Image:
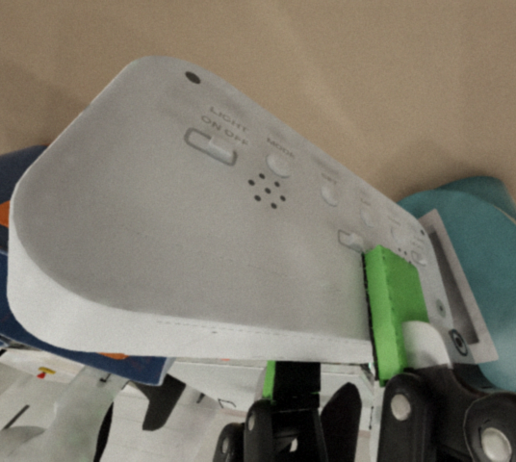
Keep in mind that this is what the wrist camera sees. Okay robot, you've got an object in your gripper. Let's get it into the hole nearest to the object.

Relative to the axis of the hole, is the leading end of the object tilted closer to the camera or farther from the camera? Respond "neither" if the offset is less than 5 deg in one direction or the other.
neither
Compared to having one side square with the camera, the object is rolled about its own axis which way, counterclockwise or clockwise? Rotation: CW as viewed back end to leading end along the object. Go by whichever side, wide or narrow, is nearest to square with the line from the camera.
Counterclockwise
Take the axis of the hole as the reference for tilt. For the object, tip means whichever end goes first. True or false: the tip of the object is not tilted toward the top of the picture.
True
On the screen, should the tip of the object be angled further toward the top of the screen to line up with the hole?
Yes
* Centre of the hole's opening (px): (419, 291)
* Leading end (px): (407, 292)
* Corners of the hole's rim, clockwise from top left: (377, 256), (432, 223), (481, 343), (404, 359)
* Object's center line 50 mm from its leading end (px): (344, 269)
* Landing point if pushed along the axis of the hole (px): (421, 292)
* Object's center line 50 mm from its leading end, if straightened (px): (338, 291)
